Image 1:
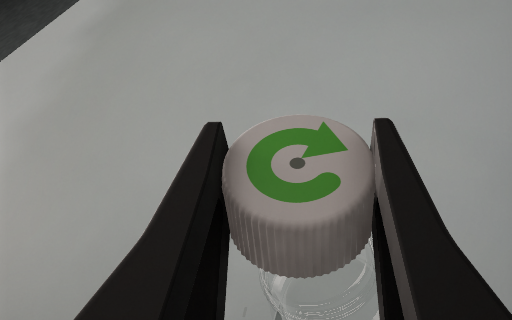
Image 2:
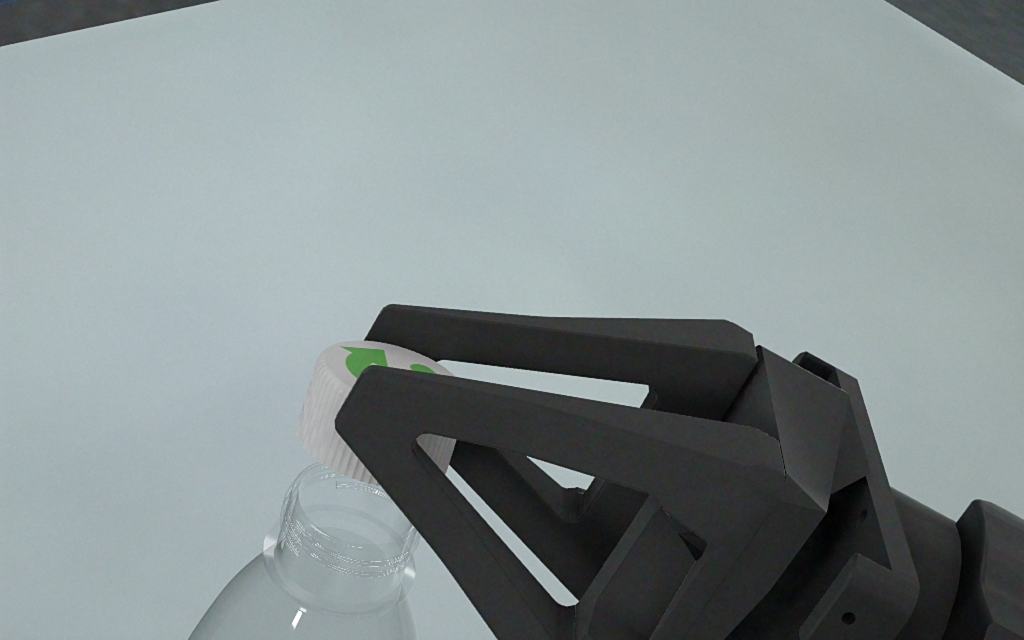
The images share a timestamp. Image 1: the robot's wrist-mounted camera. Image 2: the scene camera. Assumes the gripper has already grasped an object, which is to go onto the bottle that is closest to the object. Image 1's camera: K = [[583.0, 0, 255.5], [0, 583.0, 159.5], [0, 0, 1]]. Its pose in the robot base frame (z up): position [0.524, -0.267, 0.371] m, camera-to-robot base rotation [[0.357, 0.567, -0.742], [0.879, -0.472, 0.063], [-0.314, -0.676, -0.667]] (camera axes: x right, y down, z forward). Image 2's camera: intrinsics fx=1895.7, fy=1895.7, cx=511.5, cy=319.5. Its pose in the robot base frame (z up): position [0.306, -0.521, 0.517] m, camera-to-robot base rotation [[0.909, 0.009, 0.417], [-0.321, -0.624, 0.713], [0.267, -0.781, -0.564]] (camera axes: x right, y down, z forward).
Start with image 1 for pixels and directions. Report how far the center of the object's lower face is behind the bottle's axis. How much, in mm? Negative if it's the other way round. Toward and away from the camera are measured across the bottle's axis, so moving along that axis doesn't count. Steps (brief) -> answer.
Image 1: lower end at (300, 216), bottle at (313, 255)
Image 2: lower end at (371, 447), bottle at (357, 501)
Let g be the gap along the axis, d the offset away from image 1's camera, and s the offset to the right in image 1
s ≈ 0.7 mm
In image 1 it looks 8.8 mm out along the axis: 0.61 g + 0.79 d = 8.8
In image 2 it looks 11.1 mm out along the axis: 0.76 g - 0.22 d + 0.62 s = 11.1
Solving: g = 14.1 mm, d = 0.2 mm
Answer: 0.2
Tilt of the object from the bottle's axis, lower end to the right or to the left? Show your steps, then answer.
Lower end at (300, 216)
10 mm back along its center line: (298, 186)
If it were straight, that would be at (287, 186)
The difference has a component of 10.6 px to the right
At about 4.85 px/mm, that's 10.6 / 4.85 = 2.2 mm
Its upper end leans asin(2.2 / 10) = 13° that way, so its lower end points to the left
Answer: Left
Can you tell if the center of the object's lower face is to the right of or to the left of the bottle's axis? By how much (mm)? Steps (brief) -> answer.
Lower end at (300, 216), bottle at (313, 255)
Gap along the axis ≈ 14.2 mm
Pushed straight on, it lands at (316, 253)
Its miss has a component of 3.0 px to the right
Scale that way ≈ 4.26 px/mm
Offset = 3.0 / 4.26 = 0.7 mm
Answer: Right, 0.7 mm
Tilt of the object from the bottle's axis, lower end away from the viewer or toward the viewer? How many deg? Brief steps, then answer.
Lower end at (300, 216)
10 mm back along its center line: (298, 186)
If it were straight, that would be at (287, 186)
The difference has a component of 2.9 px toward the viewer
At about 3.47 px/mm, that's 2.9 / 3.47 = 0.8 mm
Its upper end leans asin(0.8 / 10) = 5° that way, so its lower end points away from the viewer
Answer: Away, 5°
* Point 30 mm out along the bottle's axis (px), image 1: (276, 170)
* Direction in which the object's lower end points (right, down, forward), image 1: [0.08, 0.69, 0.72]
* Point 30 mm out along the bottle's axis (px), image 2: (391, 390)
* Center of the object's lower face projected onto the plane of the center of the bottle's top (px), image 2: (356, 499)
